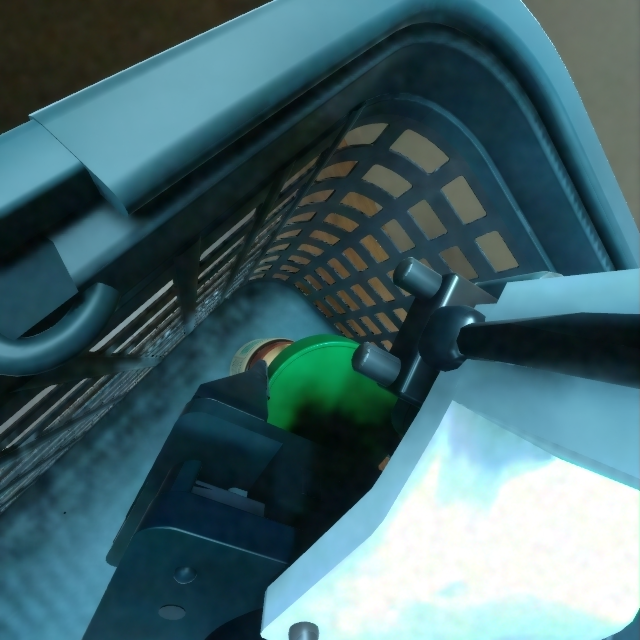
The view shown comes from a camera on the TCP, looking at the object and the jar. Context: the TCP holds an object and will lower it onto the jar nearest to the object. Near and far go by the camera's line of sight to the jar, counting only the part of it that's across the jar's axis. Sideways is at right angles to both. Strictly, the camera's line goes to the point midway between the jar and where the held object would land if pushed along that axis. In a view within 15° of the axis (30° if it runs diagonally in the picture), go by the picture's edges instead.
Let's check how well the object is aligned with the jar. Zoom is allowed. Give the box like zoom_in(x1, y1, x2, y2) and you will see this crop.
zoom_in(140, 240, 460, 560)
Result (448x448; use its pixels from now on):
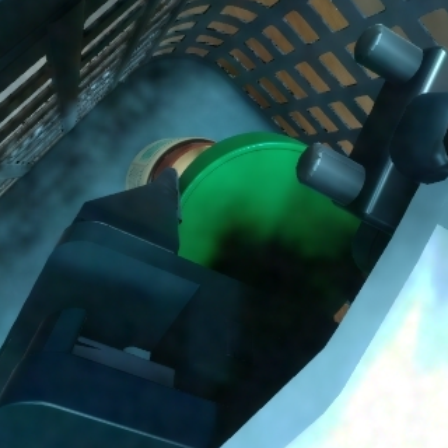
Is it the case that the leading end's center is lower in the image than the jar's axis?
Yes
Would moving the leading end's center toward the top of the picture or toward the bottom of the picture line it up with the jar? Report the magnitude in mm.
Up, 5.2 mm
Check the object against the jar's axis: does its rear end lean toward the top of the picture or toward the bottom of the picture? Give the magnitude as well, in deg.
Down, 13.7°
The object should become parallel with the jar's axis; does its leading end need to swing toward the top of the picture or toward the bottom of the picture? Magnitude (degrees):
Down, 13.7°
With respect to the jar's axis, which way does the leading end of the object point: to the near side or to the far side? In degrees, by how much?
Far side, 12.3°
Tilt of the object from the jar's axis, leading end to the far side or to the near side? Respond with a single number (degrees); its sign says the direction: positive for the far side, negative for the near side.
12.3
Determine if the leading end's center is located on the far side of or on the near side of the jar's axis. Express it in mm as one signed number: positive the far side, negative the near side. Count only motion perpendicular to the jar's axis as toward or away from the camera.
-14.9
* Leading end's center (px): (258, 223)
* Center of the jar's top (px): (210, 194)
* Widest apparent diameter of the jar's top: 107 px
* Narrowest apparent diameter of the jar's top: 94 px
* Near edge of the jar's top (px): (161, 178)
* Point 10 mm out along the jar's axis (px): (216, 196)
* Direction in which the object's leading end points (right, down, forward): [-0.20, -0.07, 0.98]
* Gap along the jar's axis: 86.1 mm
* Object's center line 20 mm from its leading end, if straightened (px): (288, 234)
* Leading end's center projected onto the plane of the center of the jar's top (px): (183, 195)
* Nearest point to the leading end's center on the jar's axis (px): (294, 219)
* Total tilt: 18.4°
